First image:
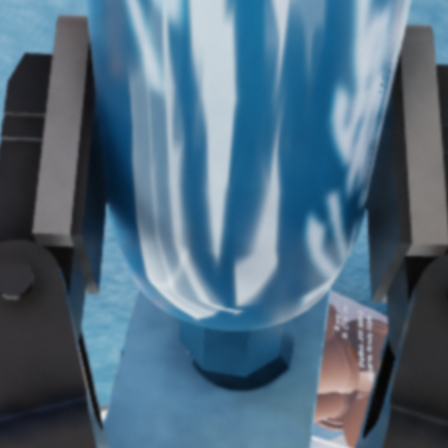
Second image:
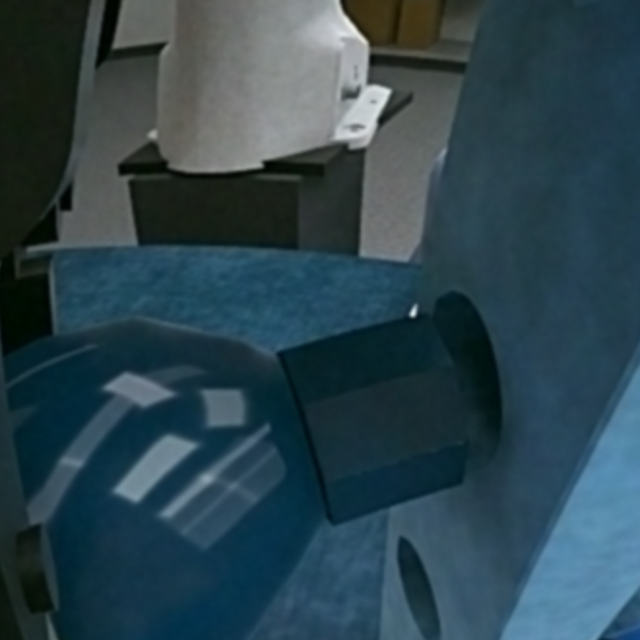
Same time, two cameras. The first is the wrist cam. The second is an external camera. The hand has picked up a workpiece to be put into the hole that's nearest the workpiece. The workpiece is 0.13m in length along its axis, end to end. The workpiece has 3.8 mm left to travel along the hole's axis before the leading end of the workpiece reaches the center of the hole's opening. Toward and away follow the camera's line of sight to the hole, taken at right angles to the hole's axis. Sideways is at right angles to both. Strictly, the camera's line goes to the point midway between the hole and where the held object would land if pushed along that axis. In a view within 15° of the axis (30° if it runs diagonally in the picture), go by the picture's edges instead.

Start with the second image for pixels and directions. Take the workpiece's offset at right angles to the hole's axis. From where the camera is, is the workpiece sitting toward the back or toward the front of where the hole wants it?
front
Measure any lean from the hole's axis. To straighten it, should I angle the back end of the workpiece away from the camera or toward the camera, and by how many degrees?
Toward the camera, 3 degrees
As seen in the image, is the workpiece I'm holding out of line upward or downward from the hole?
downward
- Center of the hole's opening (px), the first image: (241, 340)
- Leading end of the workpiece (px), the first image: (232, 332)
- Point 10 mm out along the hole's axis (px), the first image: (243, 316)
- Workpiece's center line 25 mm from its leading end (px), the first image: (236, 254)
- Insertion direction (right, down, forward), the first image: [0.00, 0.52, 0.86]
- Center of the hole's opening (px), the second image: (460, 382)
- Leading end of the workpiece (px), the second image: (436, 397)
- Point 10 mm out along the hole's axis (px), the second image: (380, 399)
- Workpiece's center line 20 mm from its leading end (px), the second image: (268, 451)
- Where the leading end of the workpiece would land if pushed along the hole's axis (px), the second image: (467, 390)
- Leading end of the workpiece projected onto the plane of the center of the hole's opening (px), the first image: (231, 341)
